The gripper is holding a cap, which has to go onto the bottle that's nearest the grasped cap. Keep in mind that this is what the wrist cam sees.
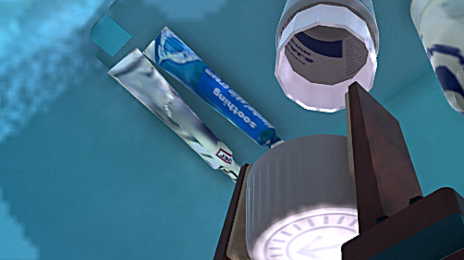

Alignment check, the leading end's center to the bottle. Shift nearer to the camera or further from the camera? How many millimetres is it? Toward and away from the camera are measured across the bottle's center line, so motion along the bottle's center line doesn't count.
Nearer, 22 mm
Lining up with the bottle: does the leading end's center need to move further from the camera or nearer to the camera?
Nearer
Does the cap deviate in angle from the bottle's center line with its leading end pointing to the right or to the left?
Left
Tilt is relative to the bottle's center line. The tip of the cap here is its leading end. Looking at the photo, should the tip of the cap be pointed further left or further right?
It should be pointed further right.
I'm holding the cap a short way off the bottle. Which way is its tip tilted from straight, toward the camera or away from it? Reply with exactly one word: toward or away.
toward
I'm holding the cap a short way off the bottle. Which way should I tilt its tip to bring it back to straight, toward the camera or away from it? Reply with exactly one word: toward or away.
away
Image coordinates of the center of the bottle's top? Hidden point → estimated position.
[325, 69]
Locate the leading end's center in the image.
[316, 180]
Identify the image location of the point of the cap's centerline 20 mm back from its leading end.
[323, 236]
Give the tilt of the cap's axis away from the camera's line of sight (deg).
54°
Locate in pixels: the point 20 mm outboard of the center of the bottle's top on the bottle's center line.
[323, 95]
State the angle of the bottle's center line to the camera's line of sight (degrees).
28°
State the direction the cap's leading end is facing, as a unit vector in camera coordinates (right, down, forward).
[-0.09, -0.61, 0.78]
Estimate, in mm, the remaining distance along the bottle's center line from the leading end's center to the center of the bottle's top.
39 mm
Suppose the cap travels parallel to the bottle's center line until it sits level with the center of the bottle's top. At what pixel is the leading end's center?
[321, 116]
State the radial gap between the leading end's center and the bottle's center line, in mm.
22 mm
